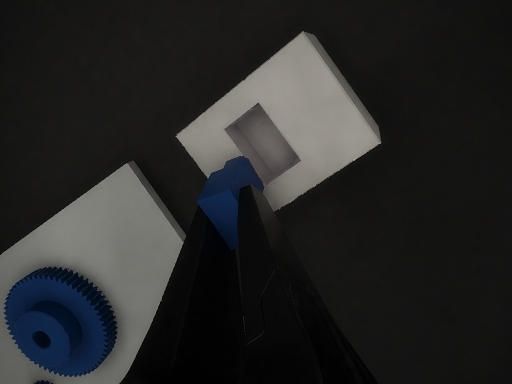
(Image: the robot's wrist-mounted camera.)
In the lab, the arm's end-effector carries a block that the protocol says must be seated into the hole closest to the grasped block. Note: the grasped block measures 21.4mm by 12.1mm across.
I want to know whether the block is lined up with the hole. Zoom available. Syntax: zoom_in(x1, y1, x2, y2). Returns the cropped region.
zoom_in(150, 70, 350, 270)
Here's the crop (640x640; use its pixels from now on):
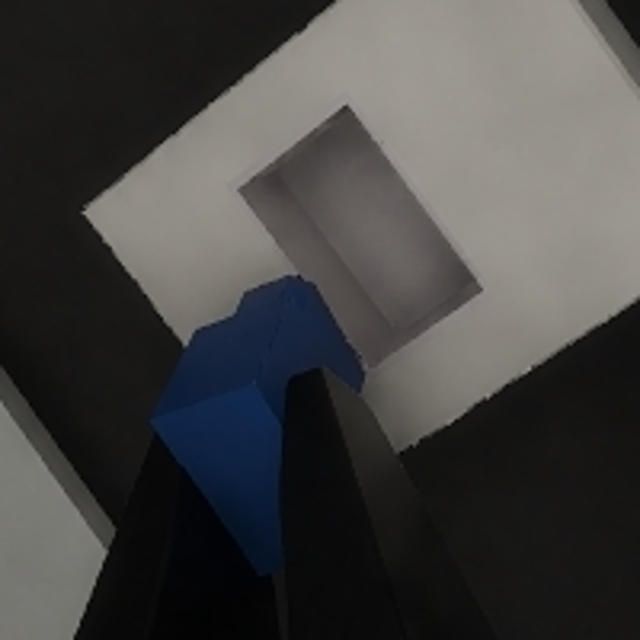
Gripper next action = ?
Swing the block's rear end 2 deg left and 17 deg up in the image, pivoting on its leading end. Twist it 14 deg counterclockwise, as seen from its rear end. Move the block 4.7 mm right and 10.9 mm up in the image. Then guide it straight in.
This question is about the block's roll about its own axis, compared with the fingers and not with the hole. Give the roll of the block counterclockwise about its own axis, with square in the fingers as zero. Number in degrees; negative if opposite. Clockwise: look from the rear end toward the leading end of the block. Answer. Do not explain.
-1
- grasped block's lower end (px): (310, 339)
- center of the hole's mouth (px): (359, 239)
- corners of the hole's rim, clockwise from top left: (236, 189), (347, 102), (484, 290), (370, 369)
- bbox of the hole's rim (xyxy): [236, 102, 484, 369]
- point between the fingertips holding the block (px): (259, 415)
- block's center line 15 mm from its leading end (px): (281, 416)
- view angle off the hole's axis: 17 deg
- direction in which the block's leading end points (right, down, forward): [0.18, -0.56, 0.81]
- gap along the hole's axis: 4.1 mm
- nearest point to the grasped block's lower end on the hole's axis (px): (350, 246)
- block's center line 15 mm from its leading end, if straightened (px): (273, 377)
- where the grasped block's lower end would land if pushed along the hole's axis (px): (319, 330)
